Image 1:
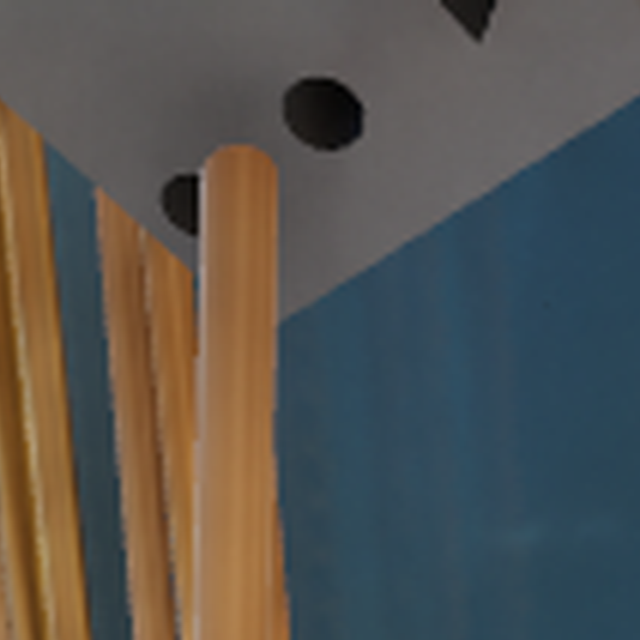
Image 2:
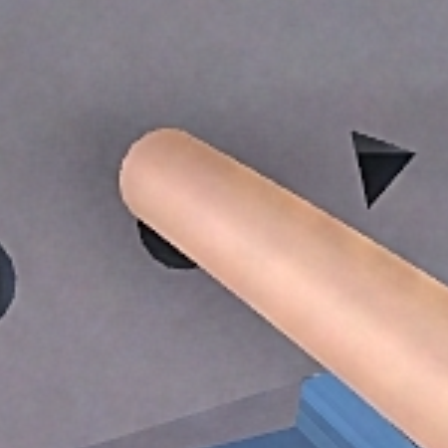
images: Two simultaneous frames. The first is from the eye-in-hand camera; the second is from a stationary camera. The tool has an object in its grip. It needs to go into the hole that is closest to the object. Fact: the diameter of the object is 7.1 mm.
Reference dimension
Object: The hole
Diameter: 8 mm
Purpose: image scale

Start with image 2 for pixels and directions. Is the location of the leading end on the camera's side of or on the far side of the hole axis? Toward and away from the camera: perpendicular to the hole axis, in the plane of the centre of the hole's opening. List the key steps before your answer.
Image 2: leading end at (161, 174), hole at (184, 220)
Image 1: leading end at (240, 168), hole at (323, 114)
Let g be the gap along the axis, d the offset away from image 2's camera, and s the offset downward in image 2
s ≈ -3.3 mm
In image 2 it looks -2.1 mm out along the axis: 0.33 g + 0.94 d + 0.05 s = -2.1
In image 1 it looks 6.5 mm out along the axis: 0.69 g - 0.45 d + 0.57 s = 6.5
Solving: g = 8.8 mm, d = -5.1 mm
Answer: Camera's side
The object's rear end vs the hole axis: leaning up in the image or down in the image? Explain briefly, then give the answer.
Leading end at (161, 174)
30 mm back along its center line: (384, 328)
If it were straight, that would be at (345, 184)
The difference has a component of 139.5 px down in the image
At about 20.19 px/mm, that's 139.5 / 20.19 = 6.9 mm
Its rear end leans asin(6.9 / 30) = 13° that way, so its leading end points up in the image
Answer: Down
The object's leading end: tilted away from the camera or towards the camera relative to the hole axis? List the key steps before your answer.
Leading end at (161, 174)
30 mm back along its center line: (384, 328)
If it were straight, that would be at (345, 184)
The difference has a component of 63.9 px away from the camera
At about 17.13 px/mm, that's 63.9 / 17.13 = 3.7 mm
Its rear end leans asin(3.7 / 30) = 7° that way, so its leading end points towards the camera
Answer: Towards
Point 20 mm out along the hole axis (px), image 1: (275, 281)
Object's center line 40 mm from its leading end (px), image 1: (233, 571)
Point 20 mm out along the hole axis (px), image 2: (281, 236)
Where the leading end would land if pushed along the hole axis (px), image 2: (128, 173)
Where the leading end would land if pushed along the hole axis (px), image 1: (261, 97)
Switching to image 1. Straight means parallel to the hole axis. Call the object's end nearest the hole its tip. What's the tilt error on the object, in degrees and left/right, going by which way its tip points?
14° left
